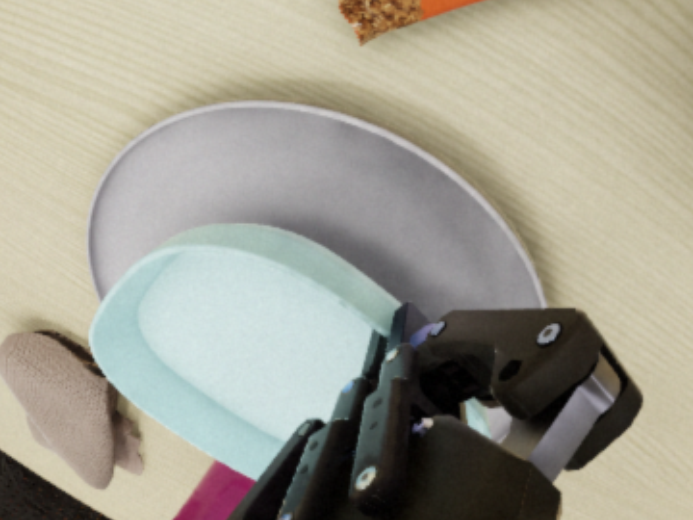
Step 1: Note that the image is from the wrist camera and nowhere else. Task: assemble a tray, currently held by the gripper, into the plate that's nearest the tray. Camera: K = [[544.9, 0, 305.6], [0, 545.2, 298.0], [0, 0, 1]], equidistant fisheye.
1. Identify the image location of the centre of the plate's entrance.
[293, 341]
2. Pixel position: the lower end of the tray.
[291, 360]
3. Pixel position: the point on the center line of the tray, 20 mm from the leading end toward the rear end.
[278, 392]
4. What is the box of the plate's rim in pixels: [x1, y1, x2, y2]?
[90, 107, 545, 476]
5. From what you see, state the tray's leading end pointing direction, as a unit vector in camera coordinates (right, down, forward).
[0.32, -0.71, 0.62]
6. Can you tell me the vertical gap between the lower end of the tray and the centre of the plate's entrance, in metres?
0.0166
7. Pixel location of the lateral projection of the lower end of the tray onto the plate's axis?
[282, 363]
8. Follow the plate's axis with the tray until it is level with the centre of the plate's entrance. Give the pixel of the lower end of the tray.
[302, 338]
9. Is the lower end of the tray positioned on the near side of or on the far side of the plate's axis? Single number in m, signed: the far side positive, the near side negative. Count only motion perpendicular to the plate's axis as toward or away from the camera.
-0.0055
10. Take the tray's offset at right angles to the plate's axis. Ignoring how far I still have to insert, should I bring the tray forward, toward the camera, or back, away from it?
I should bring it back.
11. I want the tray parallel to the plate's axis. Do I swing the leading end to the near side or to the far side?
far side
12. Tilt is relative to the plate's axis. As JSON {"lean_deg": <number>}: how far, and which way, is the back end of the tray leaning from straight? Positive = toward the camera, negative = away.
{"lean_deg": -5.7}
